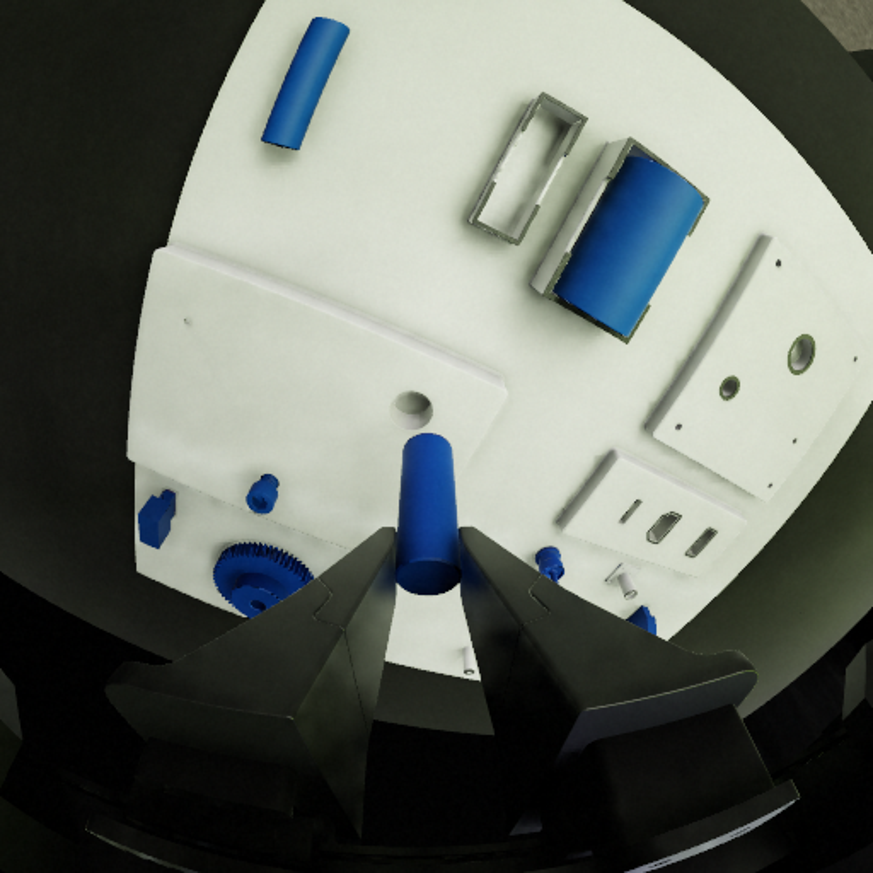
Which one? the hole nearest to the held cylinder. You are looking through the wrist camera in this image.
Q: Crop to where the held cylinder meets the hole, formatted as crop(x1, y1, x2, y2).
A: crop(240, 290, 580, 630)
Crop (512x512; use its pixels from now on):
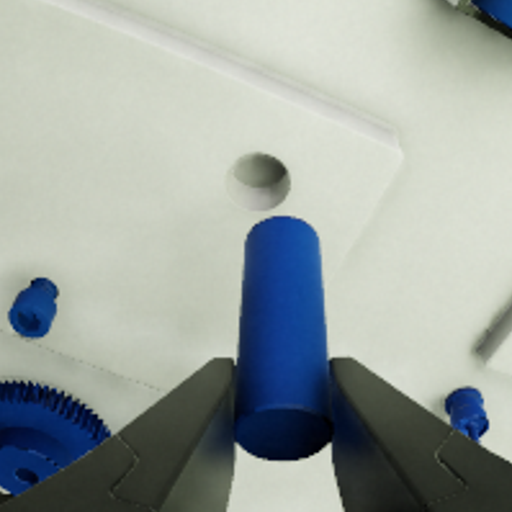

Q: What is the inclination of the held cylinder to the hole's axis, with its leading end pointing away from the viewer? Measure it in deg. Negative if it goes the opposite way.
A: -6

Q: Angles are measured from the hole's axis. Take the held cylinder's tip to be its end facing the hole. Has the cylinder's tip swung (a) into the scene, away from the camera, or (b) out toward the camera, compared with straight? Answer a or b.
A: b

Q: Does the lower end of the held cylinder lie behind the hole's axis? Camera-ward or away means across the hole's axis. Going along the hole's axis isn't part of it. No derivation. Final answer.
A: No
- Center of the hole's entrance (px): (257, 183)
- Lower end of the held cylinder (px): (282, 244)
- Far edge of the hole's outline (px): (256, 211)
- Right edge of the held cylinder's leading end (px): (320, 245)
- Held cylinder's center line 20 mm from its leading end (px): (282, 310)
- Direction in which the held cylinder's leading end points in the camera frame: [-0.02, -0.59, 0.81]
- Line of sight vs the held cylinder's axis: 38°
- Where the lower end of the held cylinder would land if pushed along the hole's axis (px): (282, 177)
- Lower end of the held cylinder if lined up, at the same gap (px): (252, 250)
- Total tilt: 6°
